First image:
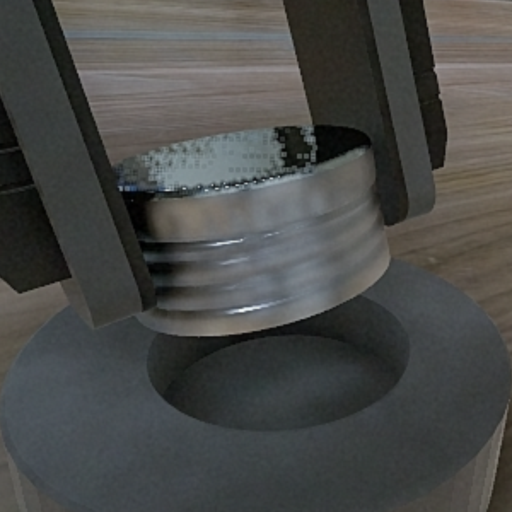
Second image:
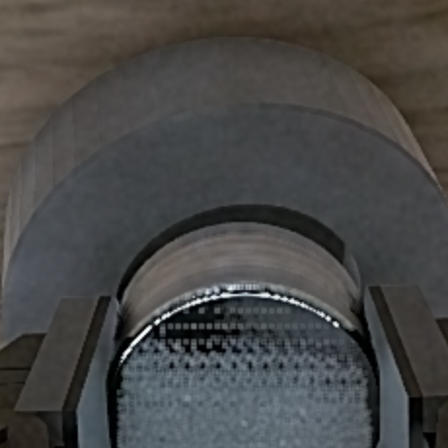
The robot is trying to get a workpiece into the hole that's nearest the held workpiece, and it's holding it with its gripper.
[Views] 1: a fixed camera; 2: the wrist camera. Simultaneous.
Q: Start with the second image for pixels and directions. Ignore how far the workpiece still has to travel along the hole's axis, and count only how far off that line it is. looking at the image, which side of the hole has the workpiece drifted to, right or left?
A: left

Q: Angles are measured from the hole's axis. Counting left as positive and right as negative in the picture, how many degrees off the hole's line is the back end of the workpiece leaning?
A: 5°

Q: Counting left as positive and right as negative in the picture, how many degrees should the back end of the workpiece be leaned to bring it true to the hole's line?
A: -5°

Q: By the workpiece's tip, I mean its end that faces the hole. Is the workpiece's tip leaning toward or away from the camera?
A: It's leaning away from the camera.

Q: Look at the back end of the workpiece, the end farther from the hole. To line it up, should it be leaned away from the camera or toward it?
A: Away

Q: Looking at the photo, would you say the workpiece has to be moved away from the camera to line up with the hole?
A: Yes

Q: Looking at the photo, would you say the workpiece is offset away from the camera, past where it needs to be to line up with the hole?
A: No

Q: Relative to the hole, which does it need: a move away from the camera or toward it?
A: away
